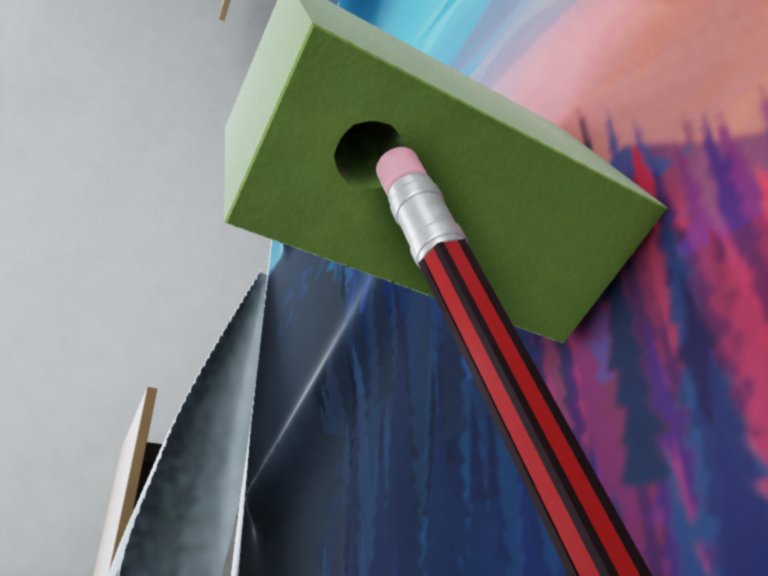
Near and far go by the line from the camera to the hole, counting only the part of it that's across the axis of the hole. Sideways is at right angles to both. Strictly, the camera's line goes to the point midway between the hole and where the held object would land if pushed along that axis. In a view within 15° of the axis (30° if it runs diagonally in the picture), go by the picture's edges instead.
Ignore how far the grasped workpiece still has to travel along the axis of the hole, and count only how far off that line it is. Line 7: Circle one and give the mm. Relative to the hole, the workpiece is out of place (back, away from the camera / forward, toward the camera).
Back, away from the camera, 3 mm
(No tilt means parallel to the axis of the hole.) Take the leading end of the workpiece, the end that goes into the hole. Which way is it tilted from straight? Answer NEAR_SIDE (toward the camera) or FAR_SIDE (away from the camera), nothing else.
NEAR_SIDE
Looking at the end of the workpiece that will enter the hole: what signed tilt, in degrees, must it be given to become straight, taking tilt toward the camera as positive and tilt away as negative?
-19°
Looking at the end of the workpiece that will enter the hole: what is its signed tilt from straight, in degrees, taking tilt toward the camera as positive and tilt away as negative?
19°
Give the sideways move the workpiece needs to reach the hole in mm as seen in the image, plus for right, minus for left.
-3 mm
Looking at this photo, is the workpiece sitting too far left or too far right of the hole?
It's sitting too far right.
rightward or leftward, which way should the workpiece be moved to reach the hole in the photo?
leftward
